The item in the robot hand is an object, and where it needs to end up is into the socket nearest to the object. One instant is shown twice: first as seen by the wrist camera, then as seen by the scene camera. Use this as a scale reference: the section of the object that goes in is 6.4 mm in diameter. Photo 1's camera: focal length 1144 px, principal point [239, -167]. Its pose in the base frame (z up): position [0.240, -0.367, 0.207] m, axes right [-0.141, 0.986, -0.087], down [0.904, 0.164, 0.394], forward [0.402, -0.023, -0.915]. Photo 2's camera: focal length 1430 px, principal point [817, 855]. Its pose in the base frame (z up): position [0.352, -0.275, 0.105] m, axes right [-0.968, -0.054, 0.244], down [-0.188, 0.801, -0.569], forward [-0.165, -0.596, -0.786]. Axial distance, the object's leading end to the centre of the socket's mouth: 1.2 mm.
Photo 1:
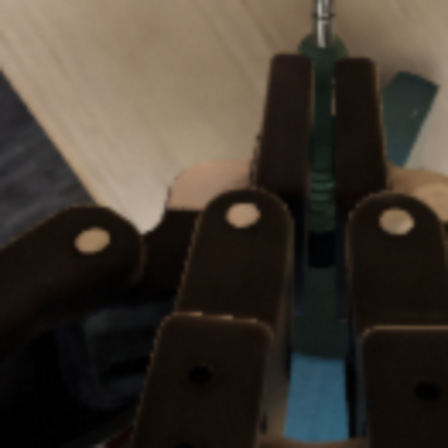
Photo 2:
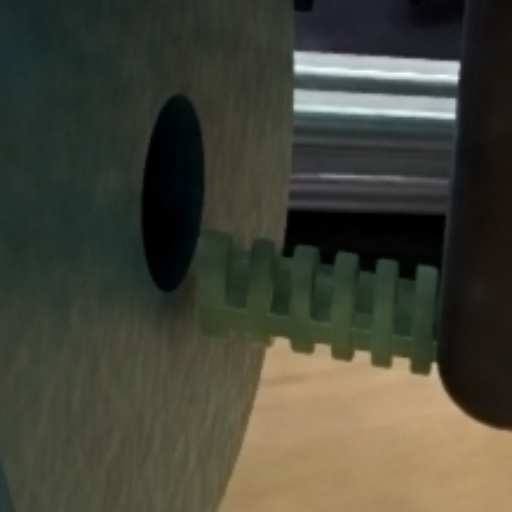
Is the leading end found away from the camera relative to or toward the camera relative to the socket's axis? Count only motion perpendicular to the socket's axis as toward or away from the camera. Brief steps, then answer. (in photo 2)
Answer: Photo 2: leading end at [203, 282], socket at [174, 195]
Photo 1: leading end at [319, 221], socket at [315, 246]
Let g be the gap along the axis, d the offset away from photo 2's camera, and s the offset downward in photo 2
s ≈ 4.0 mm
In photo 2 it looks 1.8 mm out along the axis: 0.95 g + 0.3 d - 0.01 s = 1.8
In photo 1 it looks -0.2 mm across the axis (right is positive): -0.89 d + 0.46 s = -0.2
Solving: g = 1.2 mm, d = 2.3 mm
=> Away

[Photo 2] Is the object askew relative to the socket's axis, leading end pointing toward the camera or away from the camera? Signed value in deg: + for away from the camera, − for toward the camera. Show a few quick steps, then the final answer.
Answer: If it were straight, the object would be seen about 74° from end-on
It's seen about 82° from end-on
Its back end leans 82 - 74 = 8° away from the camera, so its leading end points toward the camera
=> -8
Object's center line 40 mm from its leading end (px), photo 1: [322, 21]
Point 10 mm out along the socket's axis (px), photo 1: [325, 200]
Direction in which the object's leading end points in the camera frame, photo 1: [0.01, 0.93, 0.37]
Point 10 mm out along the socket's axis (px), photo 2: [366, 244]
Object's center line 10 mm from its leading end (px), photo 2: [389, 315]
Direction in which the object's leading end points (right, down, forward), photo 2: [-0.96, -0.08, -0.28]
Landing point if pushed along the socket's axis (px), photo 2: [181, 277]
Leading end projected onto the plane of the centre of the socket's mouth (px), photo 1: [318, 226]

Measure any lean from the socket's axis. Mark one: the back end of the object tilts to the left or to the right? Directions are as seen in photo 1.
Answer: left

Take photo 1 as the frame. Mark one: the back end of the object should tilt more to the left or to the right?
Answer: right
